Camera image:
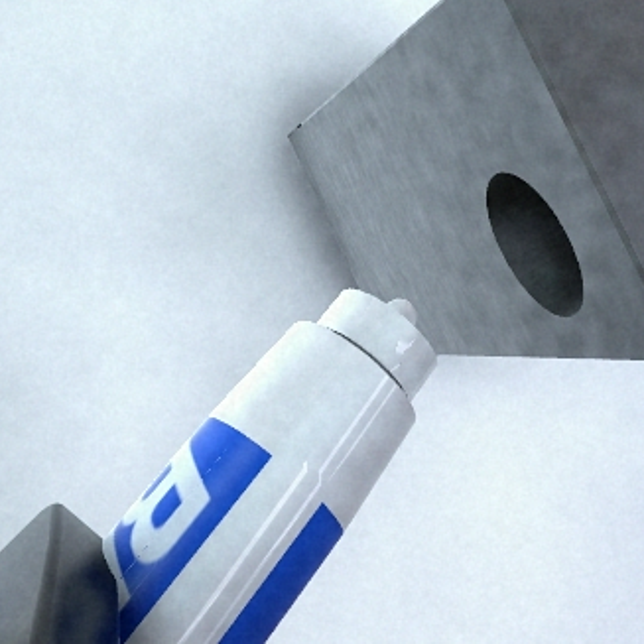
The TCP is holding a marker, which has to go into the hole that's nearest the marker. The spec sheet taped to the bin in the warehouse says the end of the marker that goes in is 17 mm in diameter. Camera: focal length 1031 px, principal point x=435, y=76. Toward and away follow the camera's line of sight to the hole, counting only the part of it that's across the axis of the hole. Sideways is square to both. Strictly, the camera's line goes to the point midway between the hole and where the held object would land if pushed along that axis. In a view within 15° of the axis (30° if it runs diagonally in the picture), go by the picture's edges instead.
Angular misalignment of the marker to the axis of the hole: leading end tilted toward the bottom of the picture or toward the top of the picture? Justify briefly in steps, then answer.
Leading end at x=409, y=303
30 mm back along its center line: x=217, y=549
If it were straight, that would be at x=142, y=449
The difference has a component of 124.3 px toward the bottom of the picture
At about 11.04 px/mm, that's 124.3 / 11.04 = 11.3 mm
Its back end leans asin(11.3 / 30) = 22° that way, so its leading end points toward the top of the picture
=> up
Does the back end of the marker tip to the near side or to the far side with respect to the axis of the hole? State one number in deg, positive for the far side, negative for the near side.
-4
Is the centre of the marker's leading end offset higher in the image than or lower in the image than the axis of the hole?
higher
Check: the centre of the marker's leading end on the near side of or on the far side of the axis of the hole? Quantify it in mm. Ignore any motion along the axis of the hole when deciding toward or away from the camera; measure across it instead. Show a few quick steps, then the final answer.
Leading end at x=409, y=303, hole at x=532, y=244
Gap along the axis ≈ 17.8 mm
Pushed straight in, it lands at x=542, y=231
Its miss has a component of 15.1 px to the near side
Scale that way ≈ 3.68 px/mm
Offset = 15.1 / 3.68 = 4.1 mm
=> near side, 4.1 mm
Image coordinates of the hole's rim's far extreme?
x=505, y=259
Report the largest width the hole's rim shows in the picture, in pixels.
161 px
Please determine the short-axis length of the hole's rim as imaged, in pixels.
66 px
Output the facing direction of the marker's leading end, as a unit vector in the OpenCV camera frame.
[0.58, -0.64, 0.50]
